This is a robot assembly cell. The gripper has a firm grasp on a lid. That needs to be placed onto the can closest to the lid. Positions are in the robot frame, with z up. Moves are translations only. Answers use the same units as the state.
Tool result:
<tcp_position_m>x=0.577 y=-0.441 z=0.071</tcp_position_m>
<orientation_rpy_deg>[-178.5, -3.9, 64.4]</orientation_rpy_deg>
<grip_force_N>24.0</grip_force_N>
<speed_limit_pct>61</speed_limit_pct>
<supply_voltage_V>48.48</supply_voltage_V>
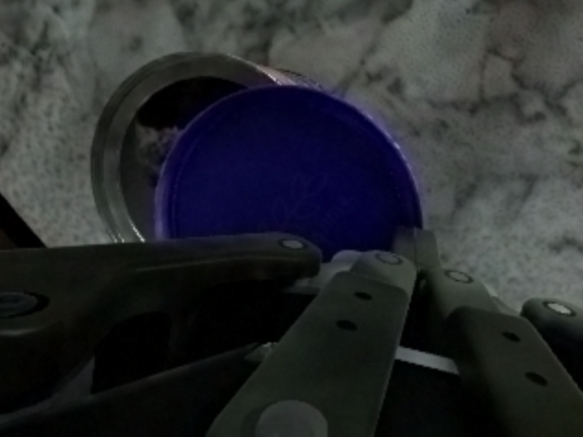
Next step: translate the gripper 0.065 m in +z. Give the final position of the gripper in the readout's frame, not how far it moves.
x=0.577 y=-0.441 z=0.136
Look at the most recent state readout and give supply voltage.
48.48 V
